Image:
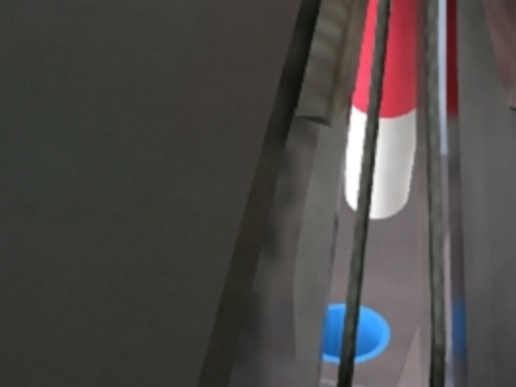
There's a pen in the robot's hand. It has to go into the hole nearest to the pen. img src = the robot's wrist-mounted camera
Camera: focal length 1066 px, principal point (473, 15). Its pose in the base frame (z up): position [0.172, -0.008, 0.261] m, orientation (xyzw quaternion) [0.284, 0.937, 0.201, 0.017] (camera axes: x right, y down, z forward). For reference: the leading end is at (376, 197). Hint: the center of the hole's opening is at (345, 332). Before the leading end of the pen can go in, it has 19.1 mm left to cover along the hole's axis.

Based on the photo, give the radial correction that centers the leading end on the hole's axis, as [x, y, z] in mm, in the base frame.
[2.0, -1.6, 2.5]
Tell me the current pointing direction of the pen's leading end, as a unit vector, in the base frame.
[0.57, 0.74, -0.36]
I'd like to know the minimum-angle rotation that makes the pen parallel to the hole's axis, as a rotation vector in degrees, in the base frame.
[16, -13, -1]
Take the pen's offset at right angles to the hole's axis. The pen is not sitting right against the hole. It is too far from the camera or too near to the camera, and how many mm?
Too far from the camera, by 3 mm.
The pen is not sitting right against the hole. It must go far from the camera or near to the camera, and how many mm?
Near to the camera, by 3 mm.
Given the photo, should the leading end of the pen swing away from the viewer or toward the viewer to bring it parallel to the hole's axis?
toward
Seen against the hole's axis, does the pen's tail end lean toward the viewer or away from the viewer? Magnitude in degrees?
21 degrees toward
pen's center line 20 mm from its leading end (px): (385, 89)
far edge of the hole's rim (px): (347, 308)
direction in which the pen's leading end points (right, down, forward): [-0.11, 0.72, 0.68]
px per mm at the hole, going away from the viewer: 5.1
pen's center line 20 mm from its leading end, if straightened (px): (389, 52)
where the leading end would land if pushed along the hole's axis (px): (365, 320)
